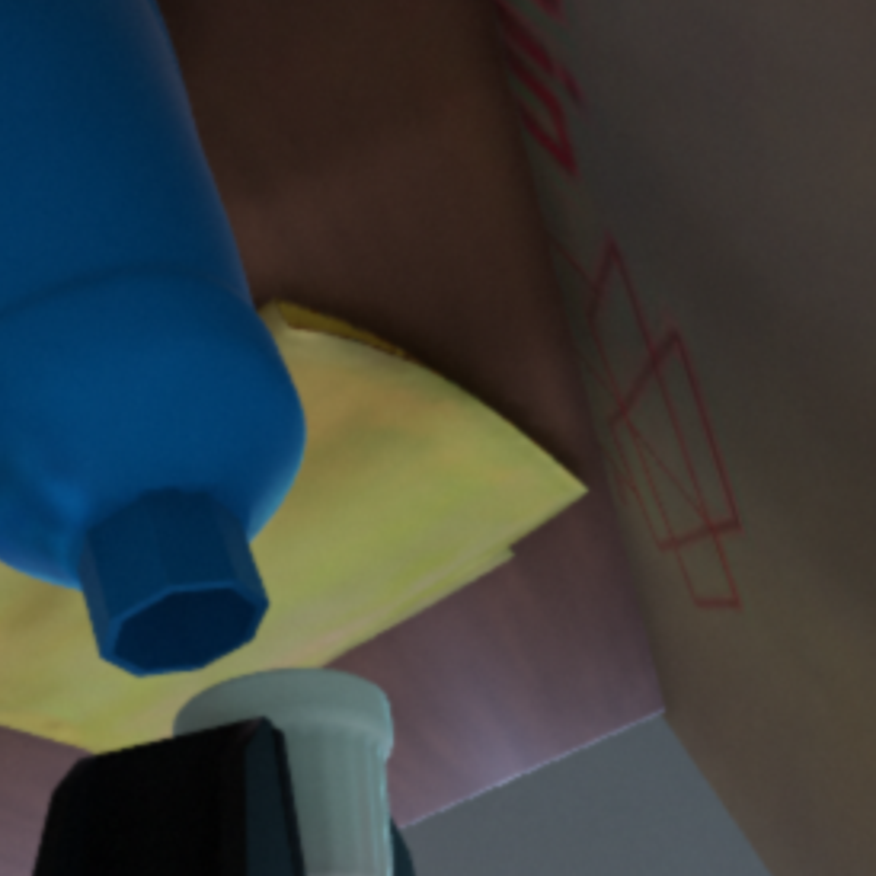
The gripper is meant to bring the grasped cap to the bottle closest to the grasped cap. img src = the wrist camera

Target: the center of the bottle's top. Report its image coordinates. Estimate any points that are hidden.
(184, 630)
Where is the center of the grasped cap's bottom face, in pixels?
(280, 713)
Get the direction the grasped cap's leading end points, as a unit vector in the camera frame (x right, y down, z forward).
[-0.11, -0.87, 0.49]
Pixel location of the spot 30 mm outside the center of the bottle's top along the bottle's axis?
(258, 869)
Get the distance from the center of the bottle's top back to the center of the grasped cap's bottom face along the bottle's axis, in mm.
10 mm
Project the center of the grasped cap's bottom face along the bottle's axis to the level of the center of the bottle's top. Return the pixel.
(256, 644)
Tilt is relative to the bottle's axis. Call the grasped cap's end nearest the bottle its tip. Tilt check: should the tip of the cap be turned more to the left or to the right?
left
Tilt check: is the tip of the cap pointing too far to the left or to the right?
right
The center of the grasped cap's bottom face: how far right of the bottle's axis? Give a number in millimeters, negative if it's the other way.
8
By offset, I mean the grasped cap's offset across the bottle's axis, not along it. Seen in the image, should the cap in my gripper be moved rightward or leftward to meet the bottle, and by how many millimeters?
Leftward, 8 mm
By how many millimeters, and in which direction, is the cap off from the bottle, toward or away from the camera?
9 mm away from the camera
